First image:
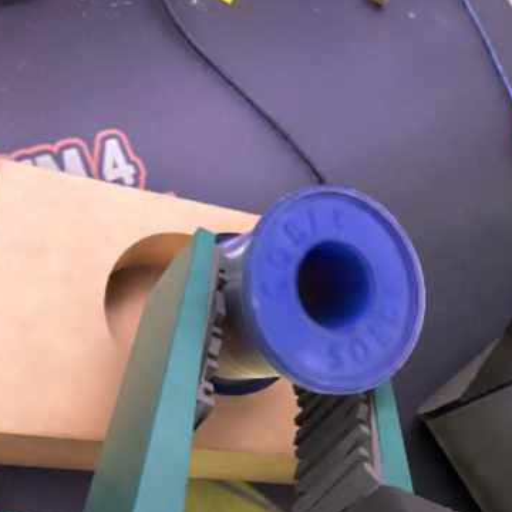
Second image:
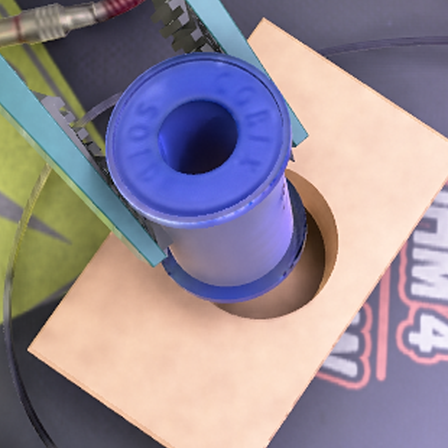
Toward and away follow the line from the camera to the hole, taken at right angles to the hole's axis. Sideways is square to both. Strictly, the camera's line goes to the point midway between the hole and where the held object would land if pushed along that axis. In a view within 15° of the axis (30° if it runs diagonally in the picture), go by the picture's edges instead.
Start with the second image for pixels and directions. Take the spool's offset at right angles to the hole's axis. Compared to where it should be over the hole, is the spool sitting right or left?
left
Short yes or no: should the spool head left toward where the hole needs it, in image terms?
No
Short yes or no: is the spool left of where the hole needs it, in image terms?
Yes
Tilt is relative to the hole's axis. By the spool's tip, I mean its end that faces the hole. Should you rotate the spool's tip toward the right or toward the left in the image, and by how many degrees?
Toward the left, 11°
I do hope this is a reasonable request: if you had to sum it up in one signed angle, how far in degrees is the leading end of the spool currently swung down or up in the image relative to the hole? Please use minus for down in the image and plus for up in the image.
-9°
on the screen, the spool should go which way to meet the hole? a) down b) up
b
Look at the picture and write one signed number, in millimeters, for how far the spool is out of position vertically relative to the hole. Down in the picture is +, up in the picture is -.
+1 mm
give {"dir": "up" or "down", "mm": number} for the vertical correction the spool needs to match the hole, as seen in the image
{"dir": "up", "mm": 1}
